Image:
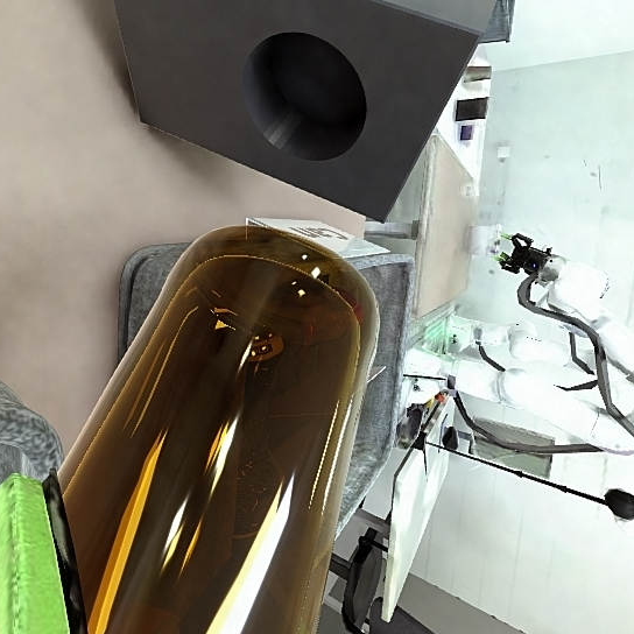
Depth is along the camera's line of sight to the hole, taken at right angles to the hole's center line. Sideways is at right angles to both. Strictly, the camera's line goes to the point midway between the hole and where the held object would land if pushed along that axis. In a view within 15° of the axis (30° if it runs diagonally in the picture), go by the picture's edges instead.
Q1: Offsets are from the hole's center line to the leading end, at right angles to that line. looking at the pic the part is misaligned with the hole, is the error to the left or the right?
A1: to the right
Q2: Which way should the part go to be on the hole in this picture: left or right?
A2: left
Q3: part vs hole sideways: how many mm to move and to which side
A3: 27.4 mm, left
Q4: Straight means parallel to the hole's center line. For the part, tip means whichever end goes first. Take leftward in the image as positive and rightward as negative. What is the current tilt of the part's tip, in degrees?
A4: 7.0°
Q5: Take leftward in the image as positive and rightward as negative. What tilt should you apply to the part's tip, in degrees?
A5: -7.0°
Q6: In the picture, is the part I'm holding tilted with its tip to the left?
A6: Yes
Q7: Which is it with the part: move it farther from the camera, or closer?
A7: Move it farther from the camera, 16.4 mm.
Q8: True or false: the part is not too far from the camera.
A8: True
